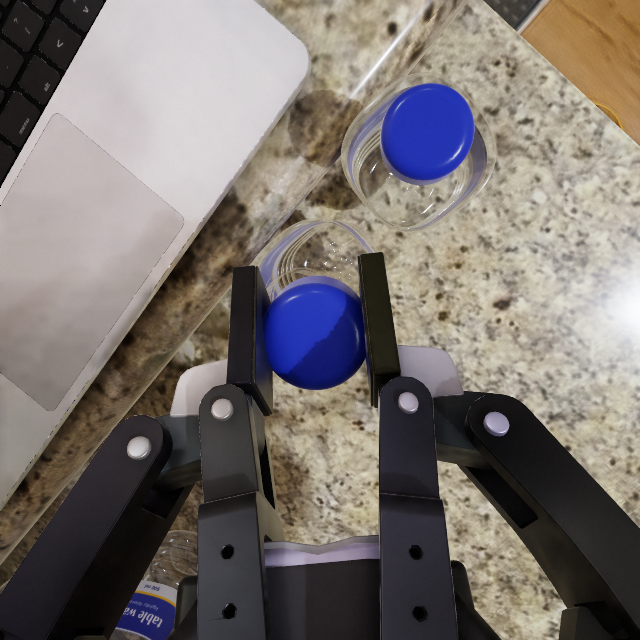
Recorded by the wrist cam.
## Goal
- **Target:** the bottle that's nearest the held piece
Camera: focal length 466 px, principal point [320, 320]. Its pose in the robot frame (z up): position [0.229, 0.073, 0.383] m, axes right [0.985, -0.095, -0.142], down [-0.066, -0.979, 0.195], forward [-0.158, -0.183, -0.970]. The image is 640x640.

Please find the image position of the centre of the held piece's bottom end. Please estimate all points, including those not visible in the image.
[317, 325]
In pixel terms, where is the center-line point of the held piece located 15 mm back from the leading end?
[314, 336]
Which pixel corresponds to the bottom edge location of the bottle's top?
[295, 338]
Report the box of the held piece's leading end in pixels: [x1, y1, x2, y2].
[268, 275, 367, 373]
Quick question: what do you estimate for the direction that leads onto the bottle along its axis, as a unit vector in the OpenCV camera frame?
[0.14, -0.19, 0.97]
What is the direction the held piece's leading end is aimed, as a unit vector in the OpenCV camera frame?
[0.05, -0.20, 0.98]
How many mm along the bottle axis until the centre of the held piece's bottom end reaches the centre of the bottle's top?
Can't tell exactly when looking along the axis: about 25 to 44 mm. A look from the side would settle it.
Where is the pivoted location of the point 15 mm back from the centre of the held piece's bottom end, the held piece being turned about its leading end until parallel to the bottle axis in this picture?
[309, 336]
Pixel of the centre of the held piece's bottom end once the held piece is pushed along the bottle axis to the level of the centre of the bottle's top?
[329, 308]
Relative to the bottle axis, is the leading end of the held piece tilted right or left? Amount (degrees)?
6 degrees left
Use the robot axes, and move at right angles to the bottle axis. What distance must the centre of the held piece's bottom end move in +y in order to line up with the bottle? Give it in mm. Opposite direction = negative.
1.8
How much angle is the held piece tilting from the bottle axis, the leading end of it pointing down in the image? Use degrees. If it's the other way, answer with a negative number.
0
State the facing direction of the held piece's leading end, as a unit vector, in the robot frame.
[-0.10, 0.01, -1.00]
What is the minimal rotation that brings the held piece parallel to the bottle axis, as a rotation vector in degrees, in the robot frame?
[-1, -5, 0]
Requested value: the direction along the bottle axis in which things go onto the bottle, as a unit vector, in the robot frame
[0.00, 0.00, -1.00]
